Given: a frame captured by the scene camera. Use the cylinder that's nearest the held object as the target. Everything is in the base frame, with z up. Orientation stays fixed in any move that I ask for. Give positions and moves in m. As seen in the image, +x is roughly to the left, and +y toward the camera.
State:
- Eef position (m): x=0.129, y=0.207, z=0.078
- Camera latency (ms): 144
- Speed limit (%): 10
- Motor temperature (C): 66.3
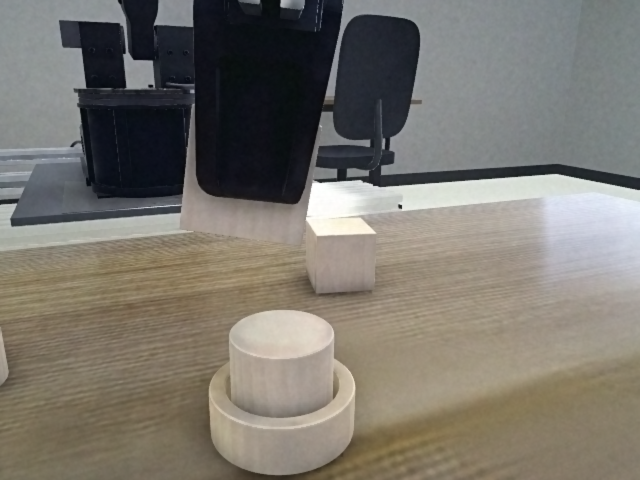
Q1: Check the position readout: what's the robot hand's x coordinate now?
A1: 0.129

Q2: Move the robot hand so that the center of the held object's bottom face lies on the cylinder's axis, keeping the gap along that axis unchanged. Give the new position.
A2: x=0.119, y=0.210, z=0.078
